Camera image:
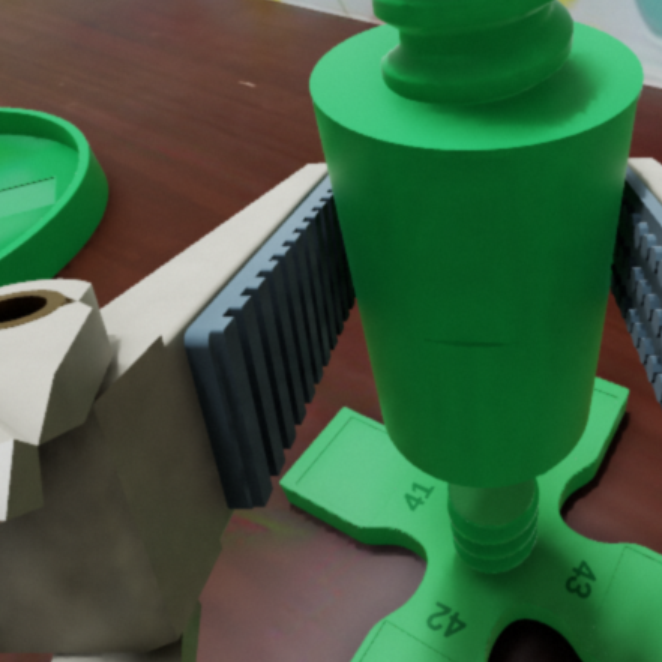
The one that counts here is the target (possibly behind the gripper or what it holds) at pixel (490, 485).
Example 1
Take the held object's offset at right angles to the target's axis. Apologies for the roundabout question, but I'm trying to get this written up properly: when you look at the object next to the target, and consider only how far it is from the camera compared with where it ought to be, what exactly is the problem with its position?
It's too close to the camera
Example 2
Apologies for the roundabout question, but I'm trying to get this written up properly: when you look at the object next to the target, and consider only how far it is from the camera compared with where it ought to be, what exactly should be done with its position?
Move it farther from the camera
